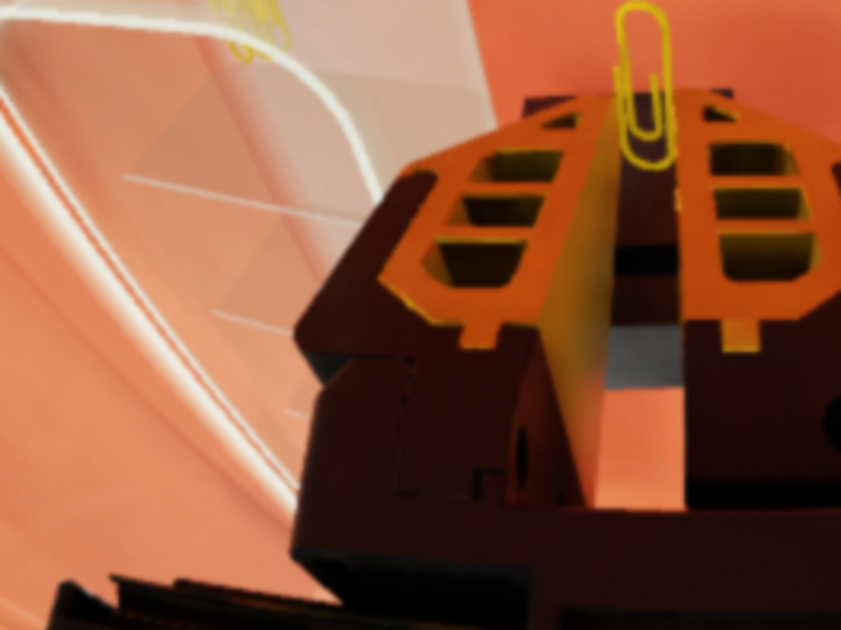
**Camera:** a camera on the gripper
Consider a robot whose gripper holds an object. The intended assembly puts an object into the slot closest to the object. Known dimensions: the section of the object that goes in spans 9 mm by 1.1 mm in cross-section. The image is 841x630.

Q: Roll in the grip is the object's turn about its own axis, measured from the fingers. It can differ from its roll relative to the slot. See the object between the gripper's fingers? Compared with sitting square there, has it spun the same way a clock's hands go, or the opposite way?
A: It has spun the same way as a clock's hands, by 13.3°.
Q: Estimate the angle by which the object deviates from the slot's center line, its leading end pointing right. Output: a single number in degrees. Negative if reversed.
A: -0.5
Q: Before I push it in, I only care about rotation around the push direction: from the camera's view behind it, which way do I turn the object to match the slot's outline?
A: Counterclockwise
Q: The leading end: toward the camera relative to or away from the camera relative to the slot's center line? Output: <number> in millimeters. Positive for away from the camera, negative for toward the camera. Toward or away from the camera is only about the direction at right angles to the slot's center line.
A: 9.6
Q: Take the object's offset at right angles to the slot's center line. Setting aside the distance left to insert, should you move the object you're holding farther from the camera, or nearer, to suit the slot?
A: Nearer
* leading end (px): (649, 168)
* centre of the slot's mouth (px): (644, 260)
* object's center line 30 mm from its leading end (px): (636, 27)
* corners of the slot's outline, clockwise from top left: (602, 246), (687, 243), (687, 274), (600, 277)
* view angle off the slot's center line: 37.3°
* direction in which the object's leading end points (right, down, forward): [0.11, 0.66, 0.75]
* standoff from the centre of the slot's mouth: 11.9 mm
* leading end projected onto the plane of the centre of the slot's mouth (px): (654, 214)
